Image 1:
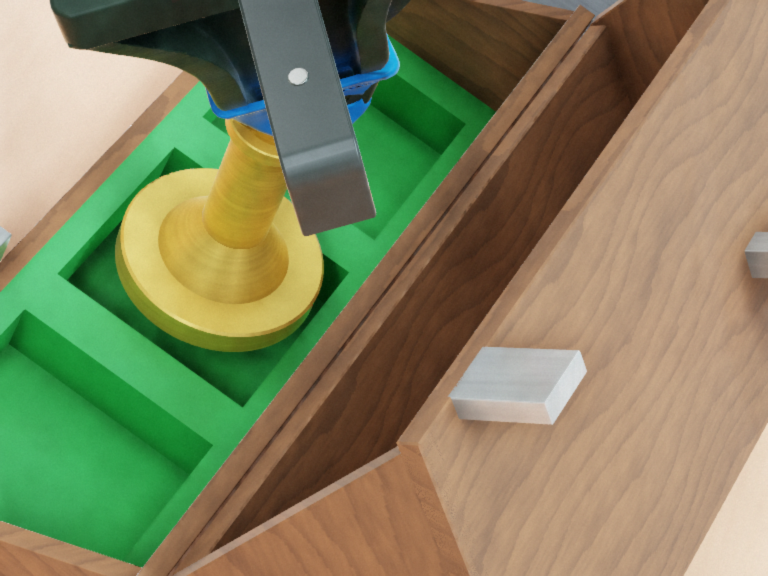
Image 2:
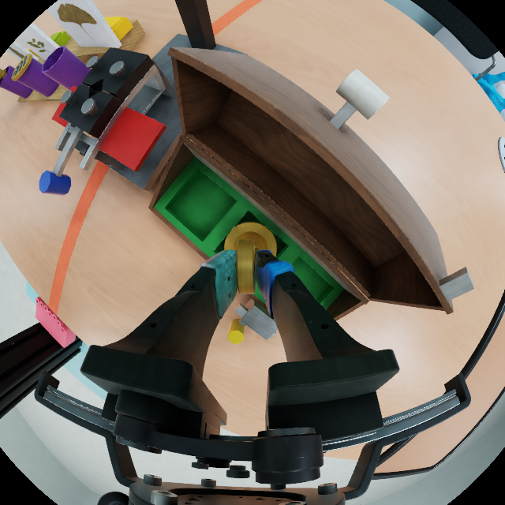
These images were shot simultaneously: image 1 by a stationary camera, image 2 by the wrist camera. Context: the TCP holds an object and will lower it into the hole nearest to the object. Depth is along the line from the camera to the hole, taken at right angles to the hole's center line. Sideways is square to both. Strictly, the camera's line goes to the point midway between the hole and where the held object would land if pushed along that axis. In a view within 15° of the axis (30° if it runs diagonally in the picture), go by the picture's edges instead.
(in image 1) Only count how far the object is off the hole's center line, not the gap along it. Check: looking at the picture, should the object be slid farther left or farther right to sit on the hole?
Farther left

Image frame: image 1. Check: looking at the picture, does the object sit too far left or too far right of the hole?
Too far right

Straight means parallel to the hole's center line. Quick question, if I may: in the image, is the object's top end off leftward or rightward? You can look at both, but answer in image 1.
It is off 4° leftward.

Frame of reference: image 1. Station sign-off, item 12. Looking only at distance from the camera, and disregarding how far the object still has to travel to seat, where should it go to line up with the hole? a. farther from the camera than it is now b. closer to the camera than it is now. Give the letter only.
b

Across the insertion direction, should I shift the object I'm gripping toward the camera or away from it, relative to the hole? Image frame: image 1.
I should shift it toward the camera.

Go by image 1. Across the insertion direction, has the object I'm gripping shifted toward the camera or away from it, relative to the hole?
It has shifted away from the camera.
